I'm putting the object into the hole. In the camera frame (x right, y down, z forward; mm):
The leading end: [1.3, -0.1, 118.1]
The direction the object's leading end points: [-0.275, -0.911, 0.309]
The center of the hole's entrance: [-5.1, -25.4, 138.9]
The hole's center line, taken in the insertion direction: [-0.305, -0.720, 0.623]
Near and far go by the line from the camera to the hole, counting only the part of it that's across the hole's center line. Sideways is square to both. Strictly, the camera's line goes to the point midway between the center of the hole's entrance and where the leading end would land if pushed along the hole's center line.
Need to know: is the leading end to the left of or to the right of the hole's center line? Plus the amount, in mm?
left, 3.9 mm
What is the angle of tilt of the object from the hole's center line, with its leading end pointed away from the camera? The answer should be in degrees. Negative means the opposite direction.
-20.3
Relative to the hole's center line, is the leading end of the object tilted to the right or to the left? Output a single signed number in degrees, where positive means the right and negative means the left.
6.5
